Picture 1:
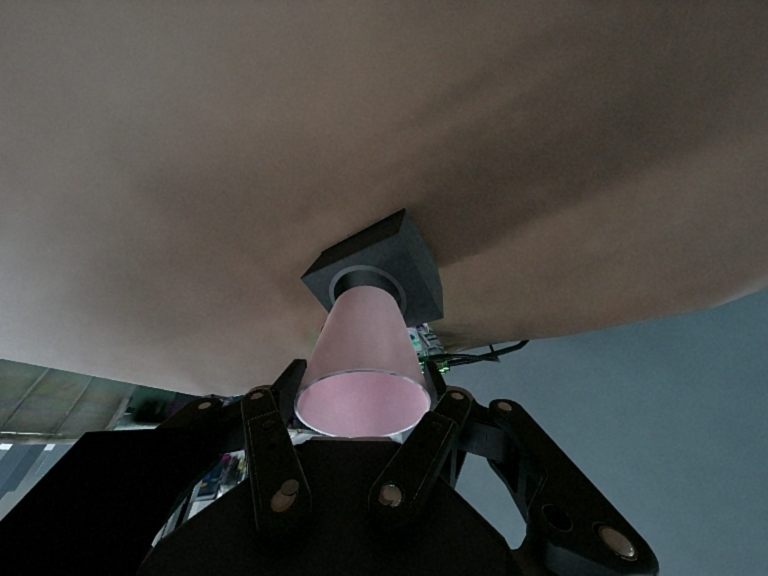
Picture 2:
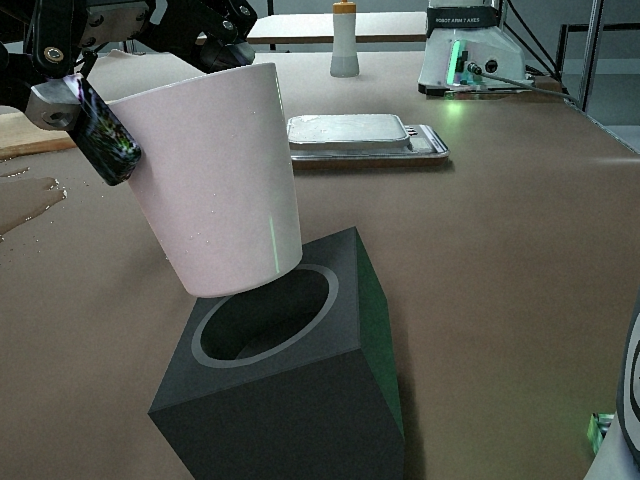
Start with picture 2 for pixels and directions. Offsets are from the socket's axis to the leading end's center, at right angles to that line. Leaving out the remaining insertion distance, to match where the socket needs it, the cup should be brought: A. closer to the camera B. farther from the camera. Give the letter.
A

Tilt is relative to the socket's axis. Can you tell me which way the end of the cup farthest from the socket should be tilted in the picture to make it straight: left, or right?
Left

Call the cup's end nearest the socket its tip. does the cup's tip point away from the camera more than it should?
no
